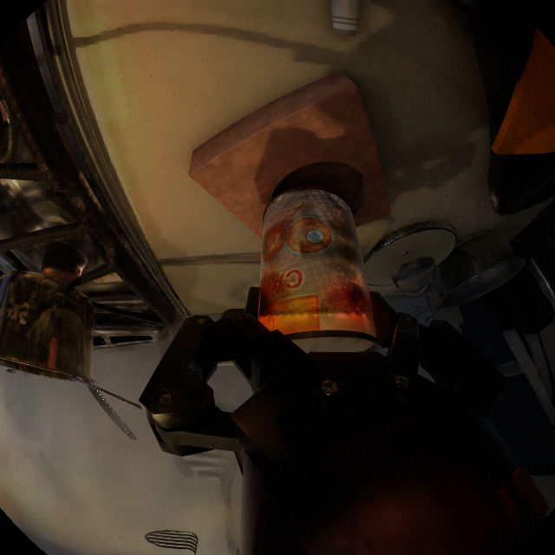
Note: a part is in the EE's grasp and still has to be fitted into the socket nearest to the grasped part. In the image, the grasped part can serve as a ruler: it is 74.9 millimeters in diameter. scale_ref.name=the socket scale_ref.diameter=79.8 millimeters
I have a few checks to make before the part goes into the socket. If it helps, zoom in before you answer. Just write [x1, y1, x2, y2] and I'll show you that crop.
[180, 90, 500, 410]
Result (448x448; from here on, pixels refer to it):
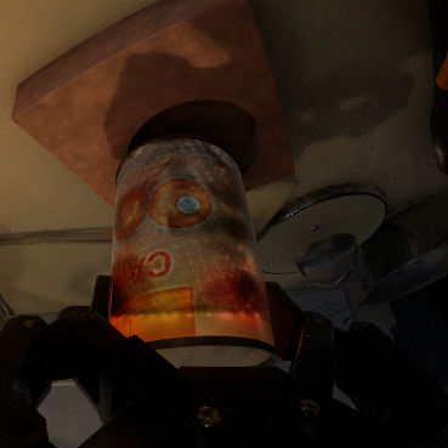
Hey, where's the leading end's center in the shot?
(178, 183)
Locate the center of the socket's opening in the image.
(195, 154)
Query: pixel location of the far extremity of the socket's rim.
(205, 193)
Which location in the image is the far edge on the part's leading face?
(190, 220)
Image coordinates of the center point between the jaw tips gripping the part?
(185, 290)
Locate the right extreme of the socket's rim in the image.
(261, 137)
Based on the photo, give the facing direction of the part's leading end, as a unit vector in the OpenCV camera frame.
[0.01, -0.85, 0.52]
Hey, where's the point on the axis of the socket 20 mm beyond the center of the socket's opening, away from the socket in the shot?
(204, 180)
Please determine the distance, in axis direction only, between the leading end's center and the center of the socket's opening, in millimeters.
8.1
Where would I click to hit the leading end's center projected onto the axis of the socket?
(199, 164)
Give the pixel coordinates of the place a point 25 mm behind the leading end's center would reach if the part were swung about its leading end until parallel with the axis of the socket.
(187, 217)
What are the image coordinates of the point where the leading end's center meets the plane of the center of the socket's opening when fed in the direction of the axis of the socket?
(176, 173)
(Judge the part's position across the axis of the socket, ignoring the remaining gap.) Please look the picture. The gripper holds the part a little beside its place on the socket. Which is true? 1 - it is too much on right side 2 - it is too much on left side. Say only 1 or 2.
2
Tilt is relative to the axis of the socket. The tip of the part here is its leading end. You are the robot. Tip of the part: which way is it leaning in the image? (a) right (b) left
a
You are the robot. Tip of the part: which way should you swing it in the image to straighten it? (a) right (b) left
b
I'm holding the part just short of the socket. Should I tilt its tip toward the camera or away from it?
Toward the camera.
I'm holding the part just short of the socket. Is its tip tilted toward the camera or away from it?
Away from the camera.
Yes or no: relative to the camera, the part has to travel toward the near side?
Yes
